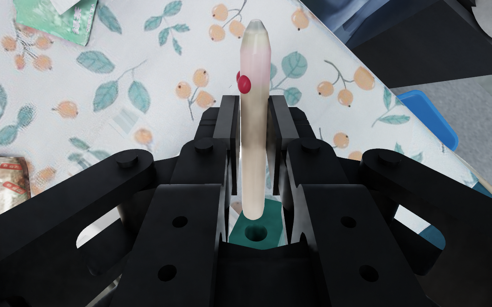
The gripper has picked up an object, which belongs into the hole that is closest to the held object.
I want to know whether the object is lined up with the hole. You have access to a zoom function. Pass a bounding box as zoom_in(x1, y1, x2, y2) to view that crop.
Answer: zoom_in(180, 140, 320, 280)
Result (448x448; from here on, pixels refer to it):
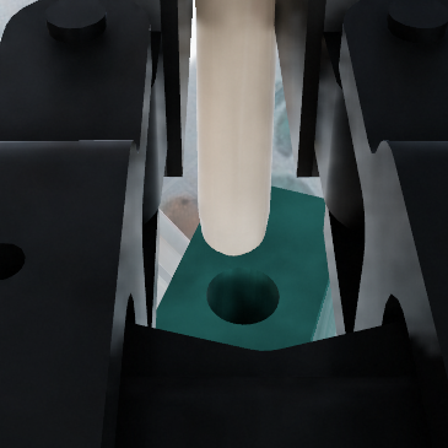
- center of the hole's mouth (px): (242, 295)
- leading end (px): (233, 244)
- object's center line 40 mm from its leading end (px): (236, 34)
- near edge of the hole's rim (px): (242, 324)
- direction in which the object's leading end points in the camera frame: [0.00, 0.84, 0.54]
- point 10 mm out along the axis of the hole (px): (244, 253)
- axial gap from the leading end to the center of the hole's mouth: 14 mm
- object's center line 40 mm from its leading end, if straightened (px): (239, 35)
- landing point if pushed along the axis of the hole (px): (231, 301)
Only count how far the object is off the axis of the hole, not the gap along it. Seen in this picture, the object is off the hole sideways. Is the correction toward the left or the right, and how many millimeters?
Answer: Toward the right, 2 mm
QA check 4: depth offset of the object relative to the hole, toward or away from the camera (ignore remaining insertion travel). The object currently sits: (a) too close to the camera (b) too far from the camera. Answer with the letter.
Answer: a
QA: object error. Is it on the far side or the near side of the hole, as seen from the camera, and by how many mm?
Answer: Near side, 2 mm
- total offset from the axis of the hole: 2 mm
